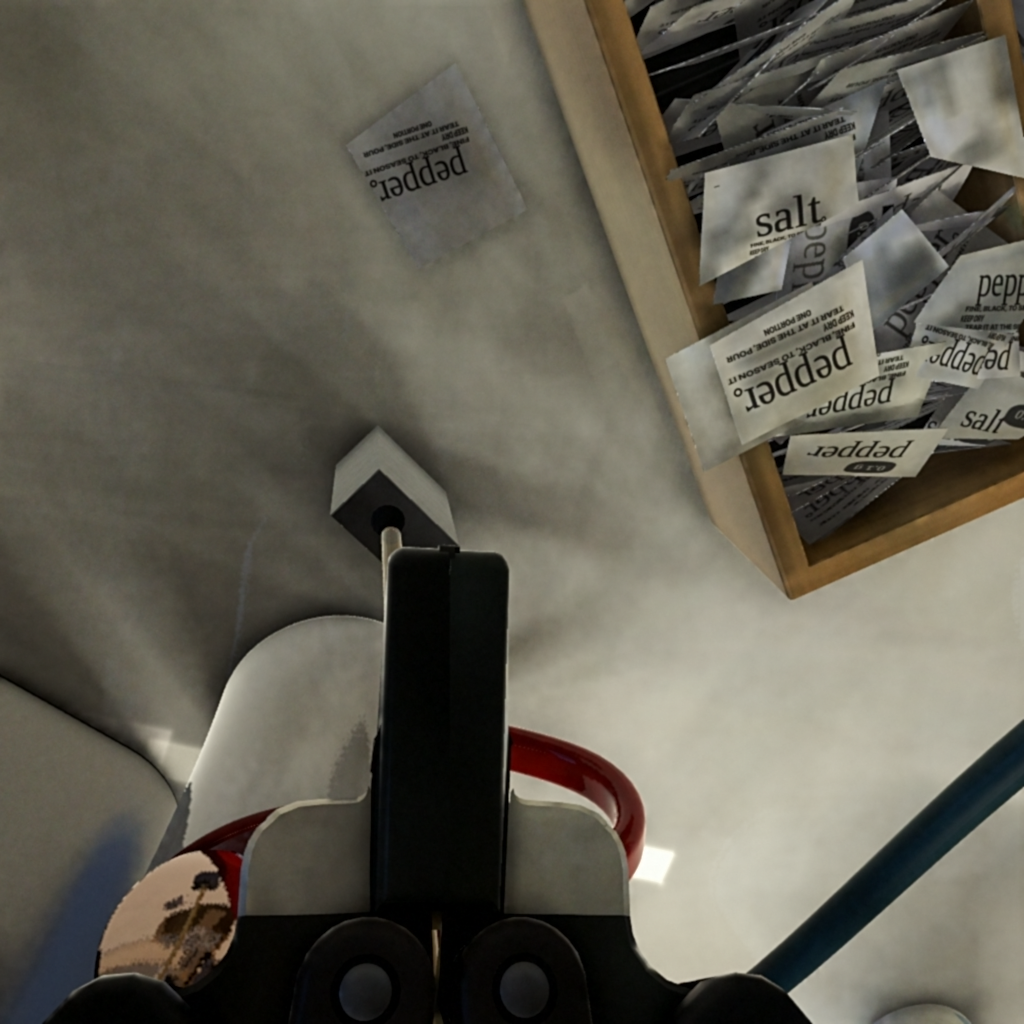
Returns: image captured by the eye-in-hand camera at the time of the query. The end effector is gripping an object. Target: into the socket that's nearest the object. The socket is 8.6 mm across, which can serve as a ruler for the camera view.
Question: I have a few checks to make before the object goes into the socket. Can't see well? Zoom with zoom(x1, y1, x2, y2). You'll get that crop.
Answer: zoom(350, 480, 450, 580)
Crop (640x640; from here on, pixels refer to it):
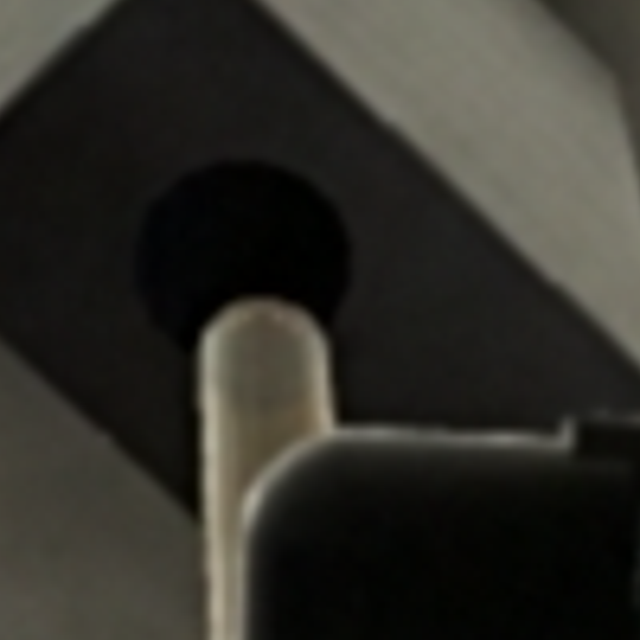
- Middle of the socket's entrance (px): (242, 263)
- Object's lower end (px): (262, 349)
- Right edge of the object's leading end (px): (324, 346)
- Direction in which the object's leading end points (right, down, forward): [-0.14, -0.33, 0.94]
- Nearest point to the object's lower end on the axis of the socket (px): (245, 305)
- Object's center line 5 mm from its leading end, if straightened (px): (265, 393)
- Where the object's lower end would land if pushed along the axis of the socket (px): (260, 306)

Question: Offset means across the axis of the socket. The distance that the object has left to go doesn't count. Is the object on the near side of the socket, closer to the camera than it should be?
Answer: No

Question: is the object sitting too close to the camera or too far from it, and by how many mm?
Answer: too far from the camera, 1.9 mm
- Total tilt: 0.7°
